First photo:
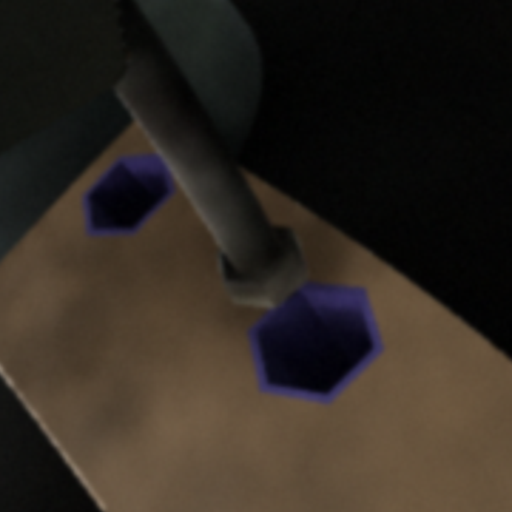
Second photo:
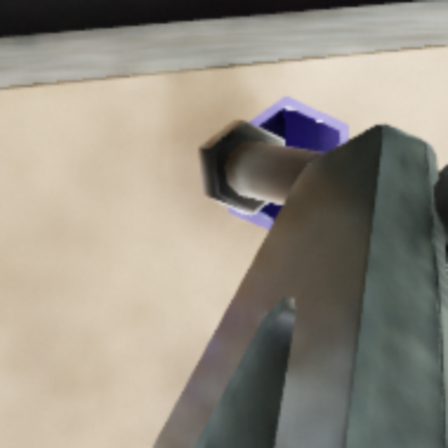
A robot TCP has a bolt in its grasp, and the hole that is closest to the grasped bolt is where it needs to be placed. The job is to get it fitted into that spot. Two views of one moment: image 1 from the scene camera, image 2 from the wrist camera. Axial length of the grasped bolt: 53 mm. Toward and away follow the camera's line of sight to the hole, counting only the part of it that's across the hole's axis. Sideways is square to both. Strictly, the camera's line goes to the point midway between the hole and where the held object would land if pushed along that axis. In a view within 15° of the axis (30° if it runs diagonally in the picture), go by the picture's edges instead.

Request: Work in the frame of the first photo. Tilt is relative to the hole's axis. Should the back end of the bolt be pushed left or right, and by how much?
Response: Left, 6.2°

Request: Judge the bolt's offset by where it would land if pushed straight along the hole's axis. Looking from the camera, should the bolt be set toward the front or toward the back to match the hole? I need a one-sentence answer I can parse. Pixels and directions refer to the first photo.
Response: It should be set toward the front.

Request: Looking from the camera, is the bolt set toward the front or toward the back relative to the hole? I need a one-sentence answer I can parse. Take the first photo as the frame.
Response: It is set toward the back.
